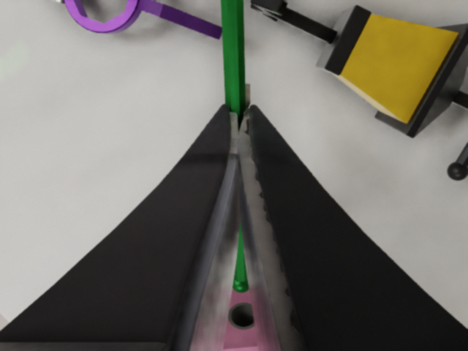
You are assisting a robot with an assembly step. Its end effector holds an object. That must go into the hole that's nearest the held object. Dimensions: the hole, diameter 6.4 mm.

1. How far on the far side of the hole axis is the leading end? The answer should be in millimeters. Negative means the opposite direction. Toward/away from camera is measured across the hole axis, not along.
2.8
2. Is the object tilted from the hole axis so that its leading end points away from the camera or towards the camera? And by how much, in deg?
towards, 10 deg
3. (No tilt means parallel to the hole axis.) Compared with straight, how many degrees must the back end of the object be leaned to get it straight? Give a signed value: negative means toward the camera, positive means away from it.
-10°
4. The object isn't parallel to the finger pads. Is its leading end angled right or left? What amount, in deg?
0 deg
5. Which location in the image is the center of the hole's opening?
(243, 315)
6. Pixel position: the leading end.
(241, 290)
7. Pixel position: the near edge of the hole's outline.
(244, 326)
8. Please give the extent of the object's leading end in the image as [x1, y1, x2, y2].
[232, 283, 251, 296]
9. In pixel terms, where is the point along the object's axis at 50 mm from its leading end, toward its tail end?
(235, 96)
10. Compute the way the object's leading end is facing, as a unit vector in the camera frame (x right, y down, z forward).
[0.03, 0.89, 0.46]
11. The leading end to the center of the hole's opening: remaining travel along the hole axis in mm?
6.7 mm
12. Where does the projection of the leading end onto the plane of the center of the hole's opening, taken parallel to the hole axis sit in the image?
(242, 306)
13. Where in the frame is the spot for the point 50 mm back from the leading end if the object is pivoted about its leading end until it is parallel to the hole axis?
(234, 114)
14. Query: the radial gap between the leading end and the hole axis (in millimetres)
2.8 mm
